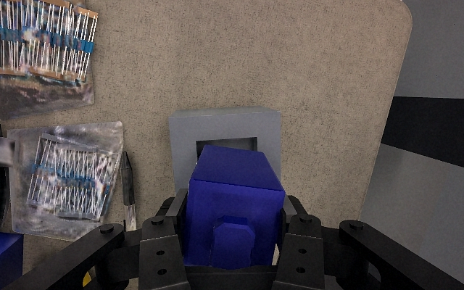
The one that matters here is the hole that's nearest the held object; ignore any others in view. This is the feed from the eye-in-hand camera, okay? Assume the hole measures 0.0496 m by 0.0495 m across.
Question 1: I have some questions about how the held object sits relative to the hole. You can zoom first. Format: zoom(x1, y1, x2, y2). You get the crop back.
zoom(130, 80, 330, 280)
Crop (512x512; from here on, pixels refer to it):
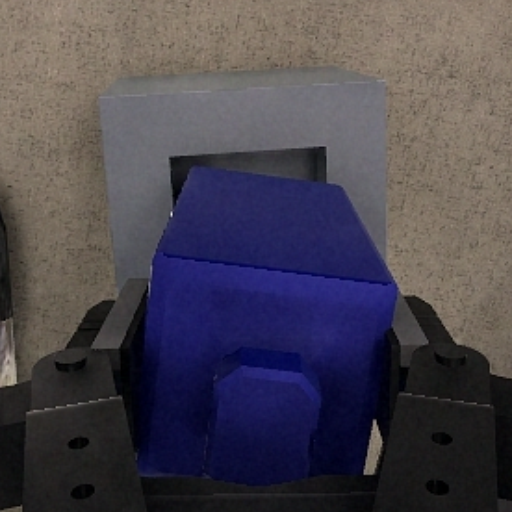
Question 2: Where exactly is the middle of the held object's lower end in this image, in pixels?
(257, 247)
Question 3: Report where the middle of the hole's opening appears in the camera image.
(252, 227)
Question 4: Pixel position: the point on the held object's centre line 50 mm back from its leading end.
(258, 319)
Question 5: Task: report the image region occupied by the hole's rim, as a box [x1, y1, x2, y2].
[168, 145, 330, 307]
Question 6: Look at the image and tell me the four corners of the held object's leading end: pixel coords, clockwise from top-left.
(190, 164), (343, 184), (319, 326), (173, 308)
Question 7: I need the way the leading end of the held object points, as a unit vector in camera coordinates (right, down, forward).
[-0.01, -0.20, 0.98]
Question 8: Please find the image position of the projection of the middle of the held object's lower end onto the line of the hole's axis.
(258, 244)
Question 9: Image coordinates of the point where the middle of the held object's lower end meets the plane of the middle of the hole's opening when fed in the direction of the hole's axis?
(250, 230)
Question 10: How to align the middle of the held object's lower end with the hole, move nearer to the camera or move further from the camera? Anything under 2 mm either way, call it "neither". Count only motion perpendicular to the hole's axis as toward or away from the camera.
neither
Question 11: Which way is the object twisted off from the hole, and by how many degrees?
Clockwise, 11°
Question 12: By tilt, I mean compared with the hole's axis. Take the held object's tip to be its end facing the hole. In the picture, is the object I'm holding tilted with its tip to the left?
No
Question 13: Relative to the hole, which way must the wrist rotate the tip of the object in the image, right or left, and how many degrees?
Left, 6 degrees
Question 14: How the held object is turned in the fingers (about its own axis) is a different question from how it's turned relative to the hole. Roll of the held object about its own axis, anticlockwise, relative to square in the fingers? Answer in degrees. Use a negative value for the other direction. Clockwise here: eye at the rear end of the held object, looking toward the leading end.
-9
